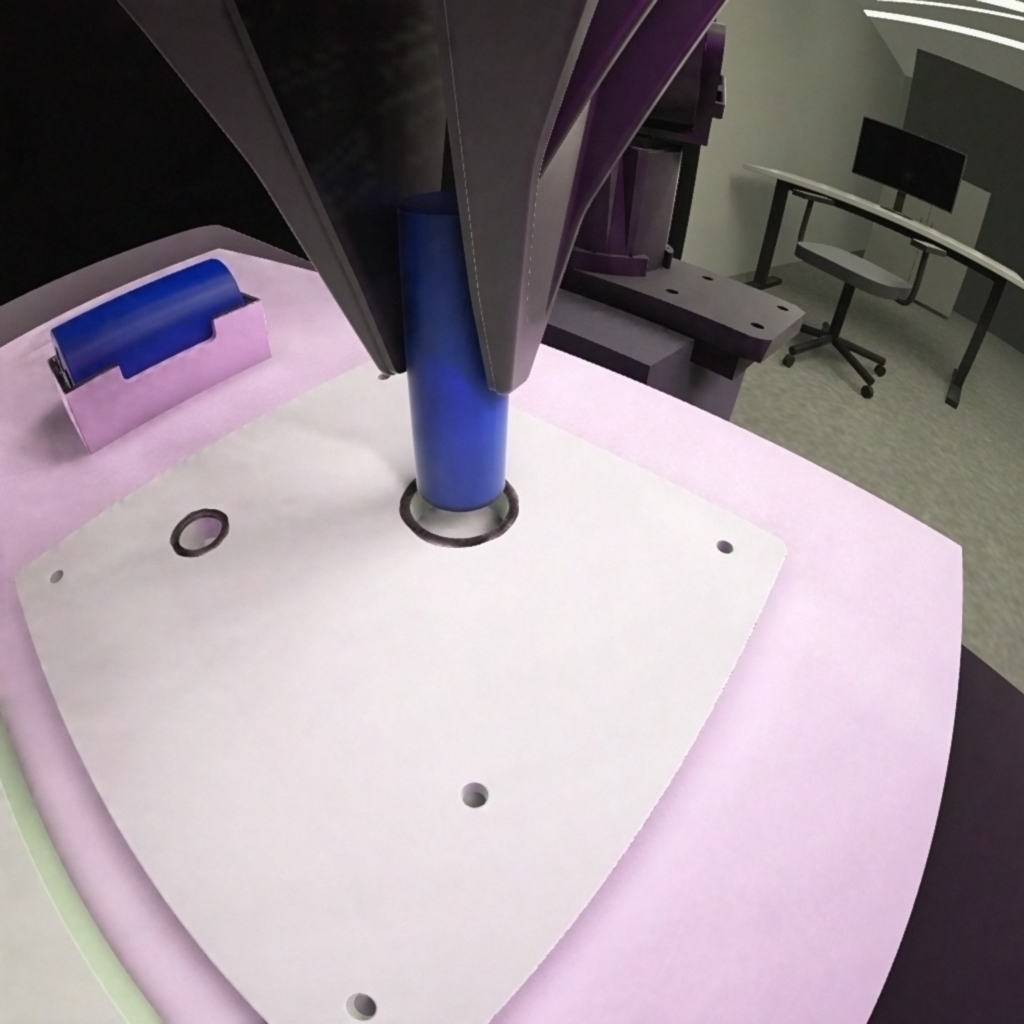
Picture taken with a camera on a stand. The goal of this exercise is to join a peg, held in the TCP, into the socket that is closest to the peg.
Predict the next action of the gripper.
Shift the peg 2 mm to the near side. Then slide it straight in.
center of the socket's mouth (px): (459, 502)
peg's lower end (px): (461, 483)
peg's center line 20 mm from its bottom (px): (458, 388)
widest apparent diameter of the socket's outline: 99 px
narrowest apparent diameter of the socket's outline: 67 px
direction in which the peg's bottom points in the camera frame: [-0.04, 0.72, 0.70]
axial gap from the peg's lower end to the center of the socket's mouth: 3 mm
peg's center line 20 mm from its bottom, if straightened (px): (460, 387)
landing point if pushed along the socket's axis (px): (461, 494)
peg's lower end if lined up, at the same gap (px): (459, 491)
